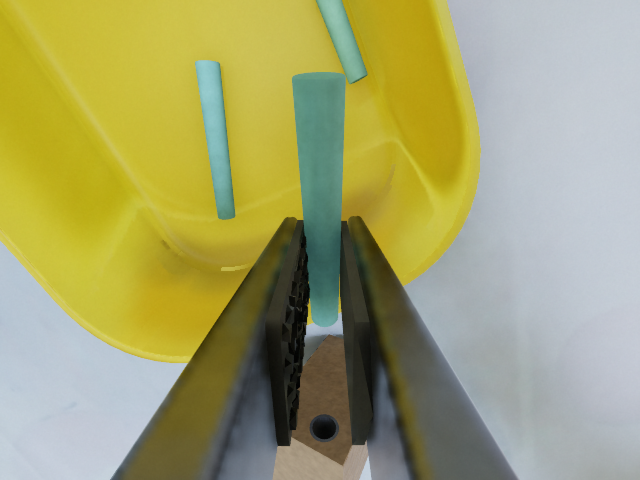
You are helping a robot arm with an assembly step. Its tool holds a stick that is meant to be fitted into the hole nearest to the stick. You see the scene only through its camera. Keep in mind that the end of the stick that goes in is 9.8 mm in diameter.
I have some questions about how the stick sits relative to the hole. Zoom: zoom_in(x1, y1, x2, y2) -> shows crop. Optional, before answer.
zoom_in(200, 120, 560, 480)
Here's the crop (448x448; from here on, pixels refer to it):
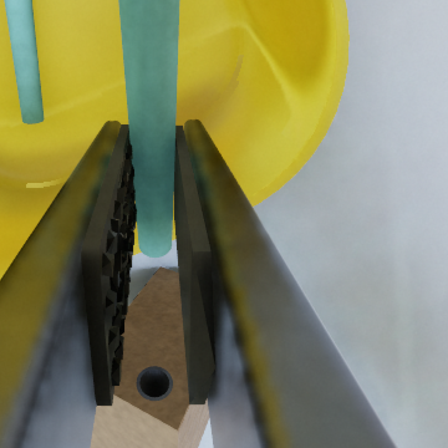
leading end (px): (155, 244)
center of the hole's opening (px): (154, 382)
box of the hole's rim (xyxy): [139, 369, 169, 397]
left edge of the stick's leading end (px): (138, 245)
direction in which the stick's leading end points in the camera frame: [0.03, 0.81, 0.59]
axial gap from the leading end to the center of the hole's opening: 65.1 mm
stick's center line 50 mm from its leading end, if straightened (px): (154, 59)
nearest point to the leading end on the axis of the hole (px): (153, 227)
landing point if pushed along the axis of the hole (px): (156, 407)
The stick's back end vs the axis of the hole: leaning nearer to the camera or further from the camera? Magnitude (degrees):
nearer, 15°
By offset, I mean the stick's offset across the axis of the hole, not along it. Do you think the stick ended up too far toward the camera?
Yes
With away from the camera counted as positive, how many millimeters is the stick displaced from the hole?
-8.7 mm
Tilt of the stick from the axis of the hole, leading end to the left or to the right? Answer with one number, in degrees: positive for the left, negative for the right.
-1
